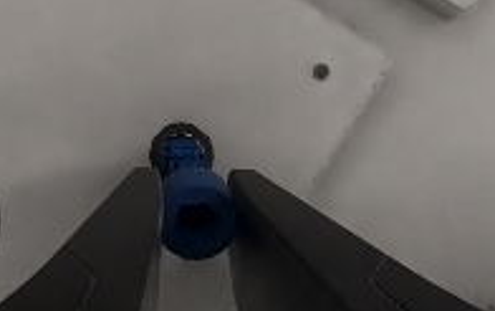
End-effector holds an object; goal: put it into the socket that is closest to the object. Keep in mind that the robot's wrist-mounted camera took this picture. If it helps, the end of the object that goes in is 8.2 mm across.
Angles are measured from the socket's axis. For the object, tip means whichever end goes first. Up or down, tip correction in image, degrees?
Down 21°
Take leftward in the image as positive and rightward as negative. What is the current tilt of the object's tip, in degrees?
3°
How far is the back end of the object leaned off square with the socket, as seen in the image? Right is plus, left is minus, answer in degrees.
3°
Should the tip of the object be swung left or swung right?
It should be swung right.
